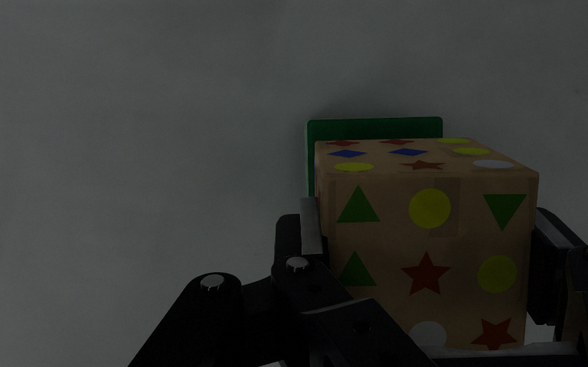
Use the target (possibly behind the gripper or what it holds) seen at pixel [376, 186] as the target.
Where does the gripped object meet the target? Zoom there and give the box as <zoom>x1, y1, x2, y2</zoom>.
<zoom>240, 30, 540, 330</zoom>
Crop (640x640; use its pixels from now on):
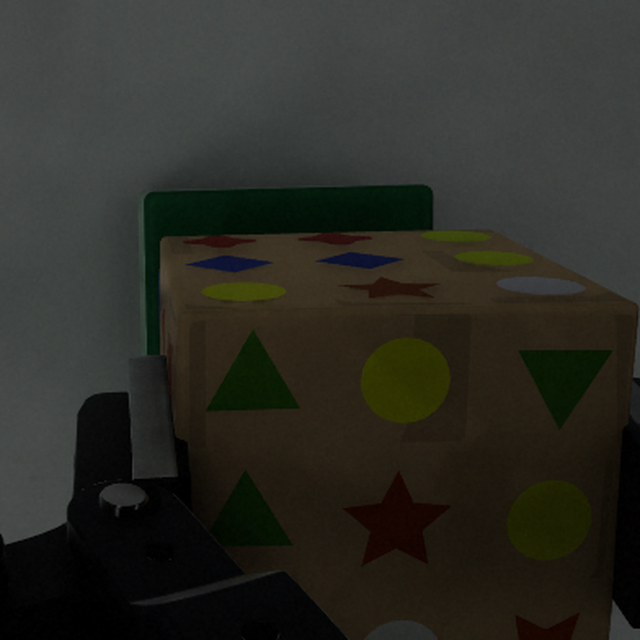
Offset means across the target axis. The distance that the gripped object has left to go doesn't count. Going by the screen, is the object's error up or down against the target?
The error is down on the screen.
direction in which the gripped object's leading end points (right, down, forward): [0.00, -0.24, 0.97]
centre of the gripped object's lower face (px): [321, 390]
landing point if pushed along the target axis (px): [311, 381]
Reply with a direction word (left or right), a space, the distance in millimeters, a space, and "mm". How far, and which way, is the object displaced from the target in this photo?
right 3.7 mm
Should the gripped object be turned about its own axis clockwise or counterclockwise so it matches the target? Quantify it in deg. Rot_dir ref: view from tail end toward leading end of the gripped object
1 deg counterclockwise
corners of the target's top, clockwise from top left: [143, 191], [436, 184], [433, 470], [150, 477]
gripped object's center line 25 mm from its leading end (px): [351, 442]
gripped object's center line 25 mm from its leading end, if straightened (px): [352, 421]
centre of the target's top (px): [290, 333]
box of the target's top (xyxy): [143, 184, 436, 477]
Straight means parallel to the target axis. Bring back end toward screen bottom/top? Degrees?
Toward screen top, 7°
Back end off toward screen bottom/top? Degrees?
Toward screen bottom, 7°
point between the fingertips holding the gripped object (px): [346, 410]
